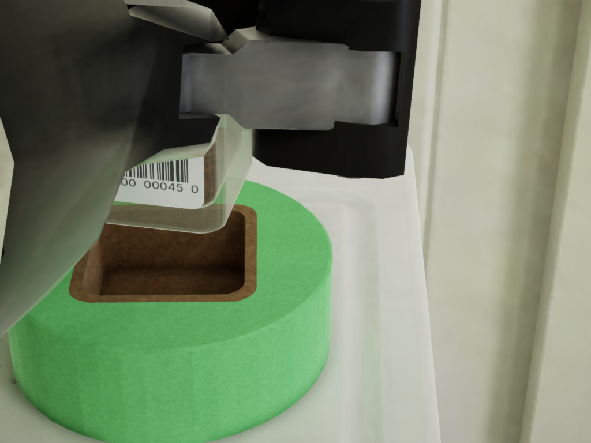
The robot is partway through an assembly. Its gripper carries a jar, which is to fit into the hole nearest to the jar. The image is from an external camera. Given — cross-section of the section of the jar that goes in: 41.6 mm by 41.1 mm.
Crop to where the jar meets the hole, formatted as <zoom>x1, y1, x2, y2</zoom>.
<zoom>0, 90, 320, 410</zoom>
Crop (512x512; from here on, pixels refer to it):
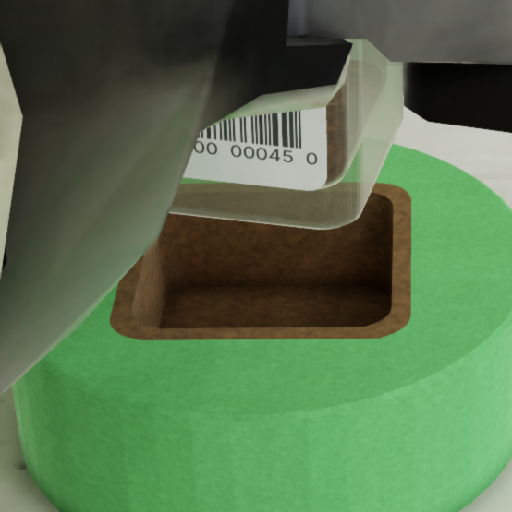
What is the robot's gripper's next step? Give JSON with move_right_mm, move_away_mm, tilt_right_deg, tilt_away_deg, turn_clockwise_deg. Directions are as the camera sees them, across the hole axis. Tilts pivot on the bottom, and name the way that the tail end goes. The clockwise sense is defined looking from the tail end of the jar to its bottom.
{"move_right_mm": 0.4, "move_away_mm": -0.2, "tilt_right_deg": -1, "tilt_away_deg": -1, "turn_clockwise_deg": -11}
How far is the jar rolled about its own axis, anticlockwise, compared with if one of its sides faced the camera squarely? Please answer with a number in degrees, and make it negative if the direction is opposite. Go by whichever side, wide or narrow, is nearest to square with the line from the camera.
-16
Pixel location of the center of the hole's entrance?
(268, 255)
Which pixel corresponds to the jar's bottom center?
(260, 164)
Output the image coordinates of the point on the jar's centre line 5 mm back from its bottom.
(259, 137)
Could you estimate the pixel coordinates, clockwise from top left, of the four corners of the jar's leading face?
(179, 98), (405, 121), (353, 239), (101, 211)
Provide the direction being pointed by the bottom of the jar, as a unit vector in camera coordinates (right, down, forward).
[-0.02, 0.87, 0.50]
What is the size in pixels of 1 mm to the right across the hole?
6.0
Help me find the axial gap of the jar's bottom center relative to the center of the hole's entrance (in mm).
18 mm
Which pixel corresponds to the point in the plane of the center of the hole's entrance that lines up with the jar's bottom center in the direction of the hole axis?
(266, 255)
